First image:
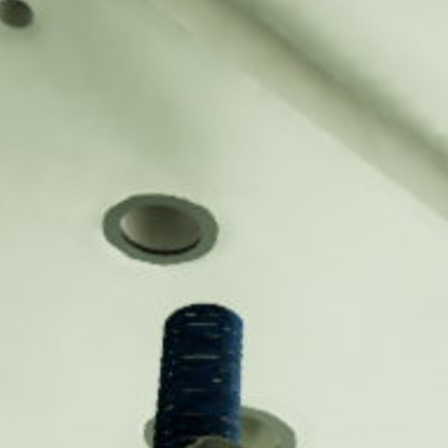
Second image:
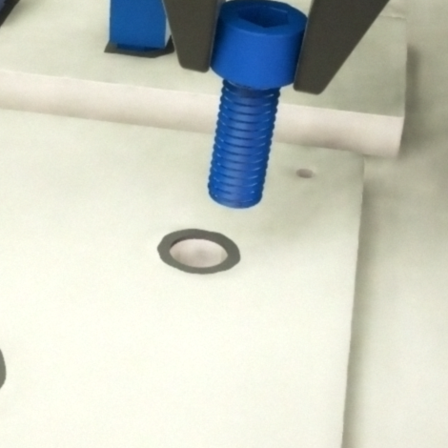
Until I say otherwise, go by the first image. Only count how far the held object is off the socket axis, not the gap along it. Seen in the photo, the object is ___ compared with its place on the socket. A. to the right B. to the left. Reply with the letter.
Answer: A
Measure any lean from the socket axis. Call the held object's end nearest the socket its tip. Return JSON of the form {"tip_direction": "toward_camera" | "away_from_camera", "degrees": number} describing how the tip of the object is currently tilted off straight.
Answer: {"tip_direction": "away_from_camera", "degrees": 3}
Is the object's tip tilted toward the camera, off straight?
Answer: No.
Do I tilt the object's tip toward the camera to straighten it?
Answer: Yes.
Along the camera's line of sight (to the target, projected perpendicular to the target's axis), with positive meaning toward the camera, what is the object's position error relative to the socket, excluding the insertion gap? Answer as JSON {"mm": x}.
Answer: {"mm": 2.0}
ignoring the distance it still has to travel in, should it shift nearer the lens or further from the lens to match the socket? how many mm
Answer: further from the lens, 2.0 mm
